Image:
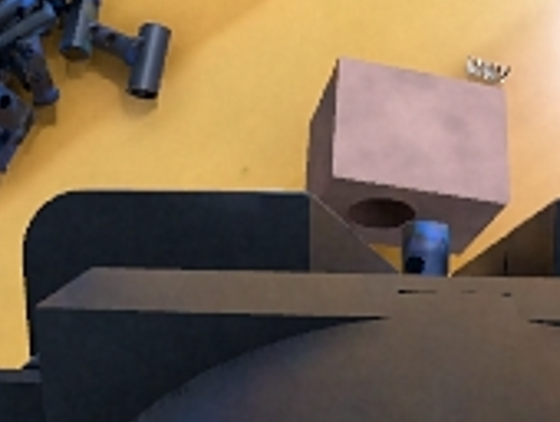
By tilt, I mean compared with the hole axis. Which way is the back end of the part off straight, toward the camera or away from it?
Away from the camera, by 17°.
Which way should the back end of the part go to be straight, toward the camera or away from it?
Toward the camera, by 17°.
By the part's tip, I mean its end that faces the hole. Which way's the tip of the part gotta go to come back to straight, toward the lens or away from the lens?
Away
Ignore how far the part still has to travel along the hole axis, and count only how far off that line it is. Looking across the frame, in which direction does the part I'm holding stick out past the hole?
To the right.
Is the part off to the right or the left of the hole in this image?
The right
